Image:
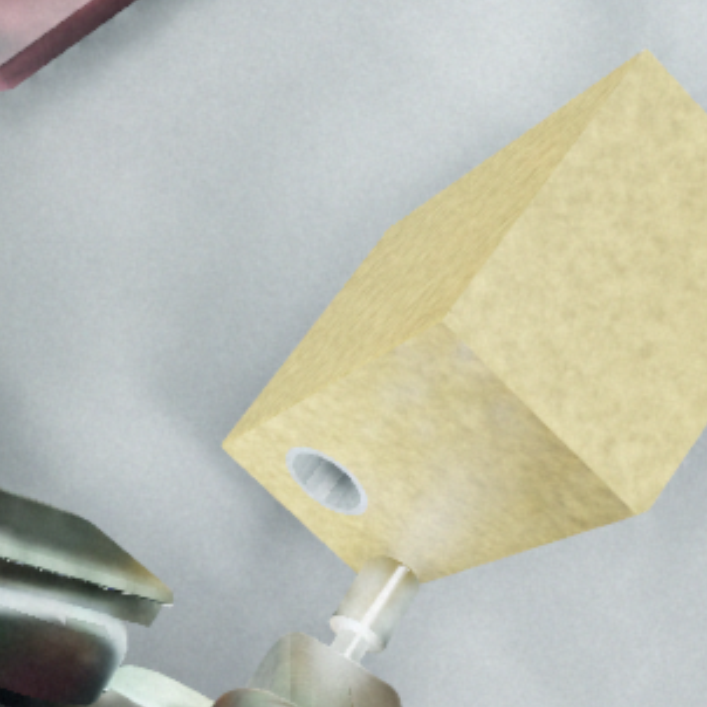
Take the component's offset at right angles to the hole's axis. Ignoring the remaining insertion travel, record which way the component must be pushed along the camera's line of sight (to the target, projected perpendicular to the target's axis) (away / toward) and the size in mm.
Toward, 5.0 mm

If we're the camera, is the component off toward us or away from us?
away from us

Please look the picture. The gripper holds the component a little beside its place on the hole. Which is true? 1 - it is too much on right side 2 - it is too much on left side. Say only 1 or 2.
1

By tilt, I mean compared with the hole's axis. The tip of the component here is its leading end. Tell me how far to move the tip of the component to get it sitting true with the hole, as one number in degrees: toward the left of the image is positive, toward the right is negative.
-4°

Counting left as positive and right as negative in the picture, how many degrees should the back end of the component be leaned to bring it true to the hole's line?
4°
